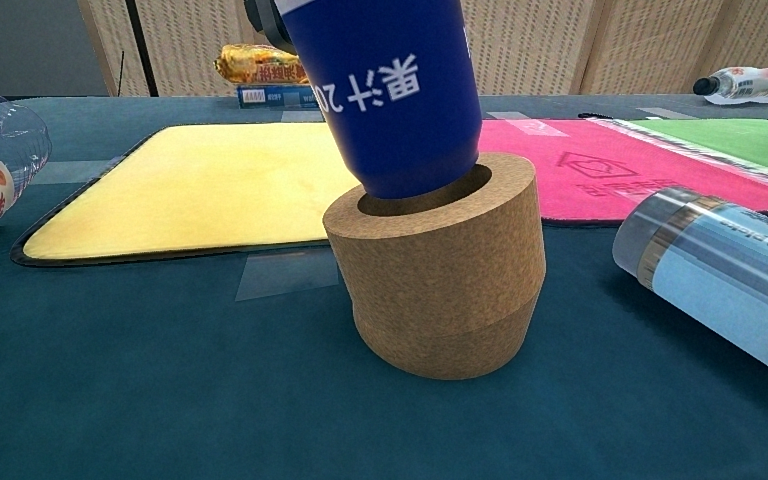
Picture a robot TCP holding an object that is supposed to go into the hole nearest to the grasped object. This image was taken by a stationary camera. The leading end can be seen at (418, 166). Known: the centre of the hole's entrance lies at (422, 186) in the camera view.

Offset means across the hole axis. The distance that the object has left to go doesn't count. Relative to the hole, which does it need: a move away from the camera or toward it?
toward
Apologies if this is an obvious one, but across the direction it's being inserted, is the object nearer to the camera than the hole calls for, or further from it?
further
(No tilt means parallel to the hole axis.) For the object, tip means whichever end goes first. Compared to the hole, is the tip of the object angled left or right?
Right.
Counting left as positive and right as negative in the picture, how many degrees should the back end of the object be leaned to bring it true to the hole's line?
-3°
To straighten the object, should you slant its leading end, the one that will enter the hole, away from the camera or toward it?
toward
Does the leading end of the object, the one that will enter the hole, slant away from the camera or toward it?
away
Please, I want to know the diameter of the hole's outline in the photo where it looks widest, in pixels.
139 px
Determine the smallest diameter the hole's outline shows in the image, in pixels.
42 px
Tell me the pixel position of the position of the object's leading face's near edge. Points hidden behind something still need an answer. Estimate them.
(426, 193)
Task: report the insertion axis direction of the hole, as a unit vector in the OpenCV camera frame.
[0.27, 0.87, 0.40]
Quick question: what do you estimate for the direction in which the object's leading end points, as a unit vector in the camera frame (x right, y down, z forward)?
[0.32, 0.78, 0.54]
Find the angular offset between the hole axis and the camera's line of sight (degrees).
73°
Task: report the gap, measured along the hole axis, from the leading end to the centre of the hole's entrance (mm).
8.0 mm
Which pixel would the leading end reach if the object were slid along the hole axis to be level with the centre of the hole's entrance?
(423, 184)
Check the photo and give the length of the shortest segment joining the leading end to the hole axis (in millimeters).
2.6 mm
